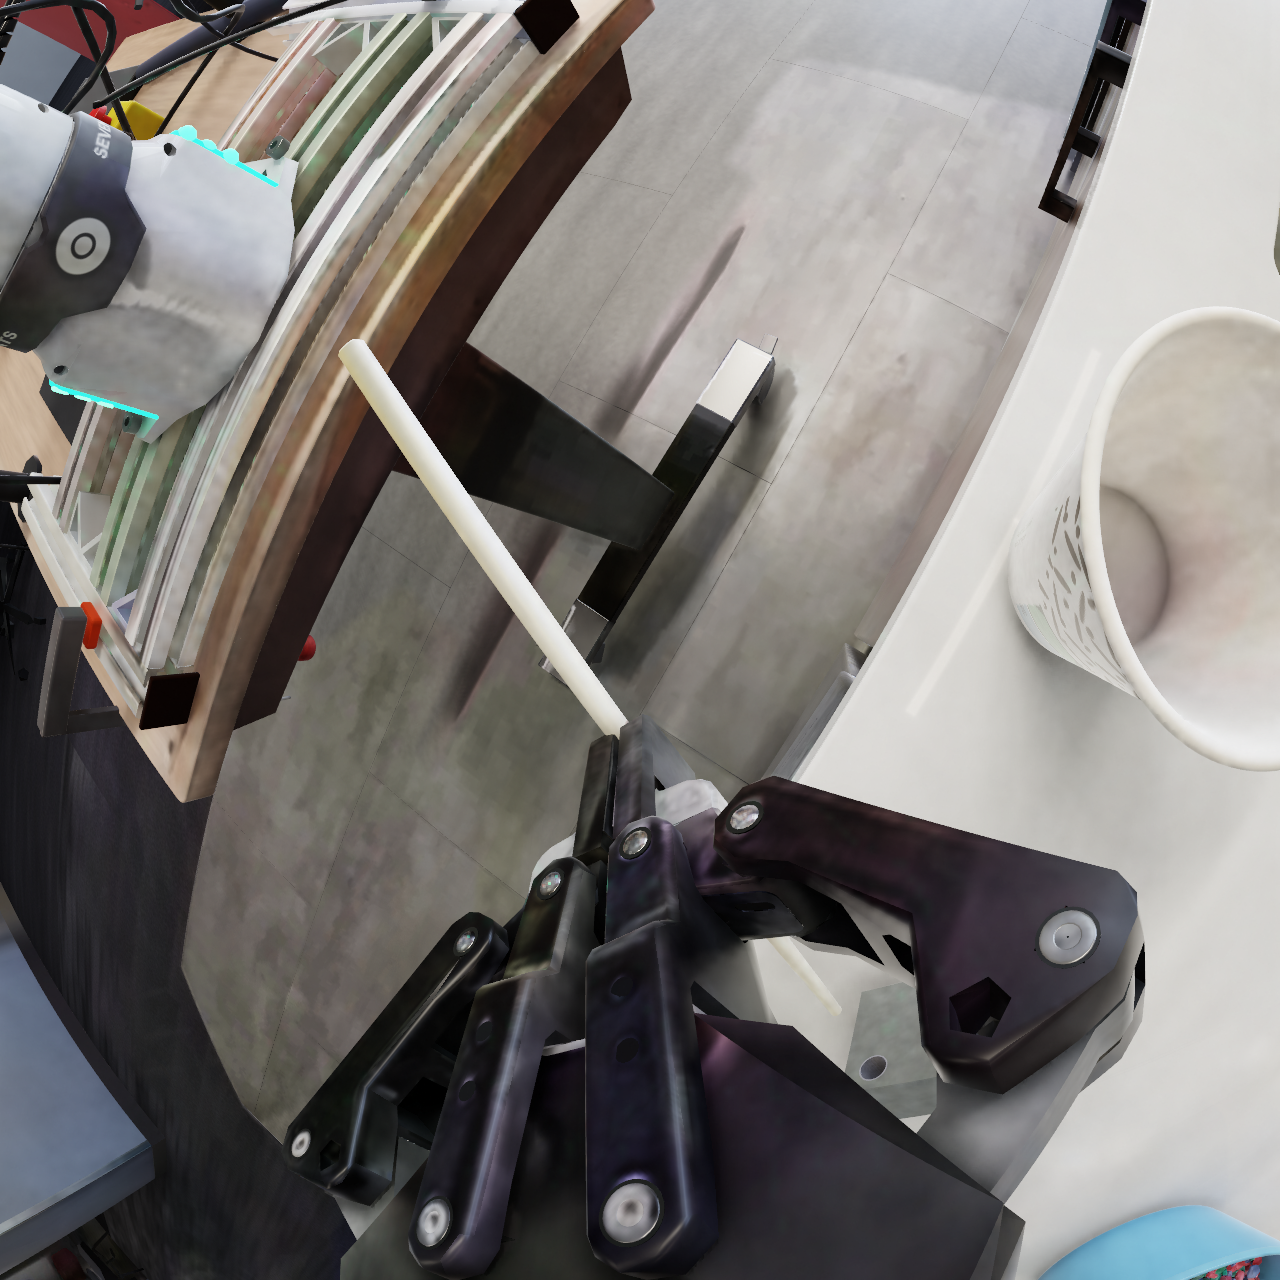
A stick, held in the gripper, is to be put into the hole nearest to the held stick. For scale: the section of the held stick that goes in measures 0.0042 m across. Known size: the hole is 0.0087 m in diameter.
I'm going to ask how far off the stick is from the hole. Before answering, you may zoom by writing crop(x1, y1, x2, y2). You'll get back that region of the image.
crop(780, 940, 940, 1100)
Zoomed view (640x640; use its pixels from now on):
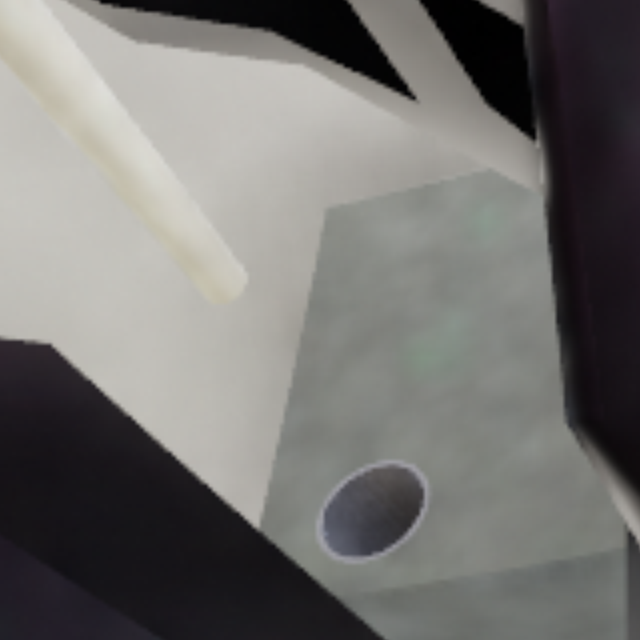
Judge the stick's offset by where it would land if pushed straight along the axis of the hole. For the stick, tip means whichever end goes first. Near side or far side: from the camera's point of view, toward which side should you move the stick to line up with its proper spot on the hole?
Near side
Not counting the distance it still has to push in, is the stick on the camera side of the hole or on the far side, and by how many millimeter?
On the far side, 7.1 mm.
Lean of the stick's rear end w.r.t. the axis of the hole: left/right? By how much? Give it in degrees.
0°
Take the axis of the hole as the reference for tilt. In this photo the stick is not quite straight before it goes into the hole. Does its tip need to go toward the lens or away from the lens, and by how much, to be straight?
Toward the lens, 8°
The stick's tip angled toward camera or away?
away
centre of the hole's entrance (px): (372, 511)
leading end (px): (228, 288)
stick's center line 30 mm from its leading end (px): (59, 77)
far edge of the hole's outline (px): (347, 481)
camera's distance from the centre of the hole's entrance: 22.0 cm
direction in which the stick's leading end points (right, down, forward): [0.55, 0.80, 0.24]
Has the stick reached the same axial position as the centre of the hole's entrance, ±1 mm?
no
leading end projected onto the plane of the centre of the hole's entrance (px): (358, 443)
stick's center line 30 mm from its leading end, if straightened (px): (33, 51)
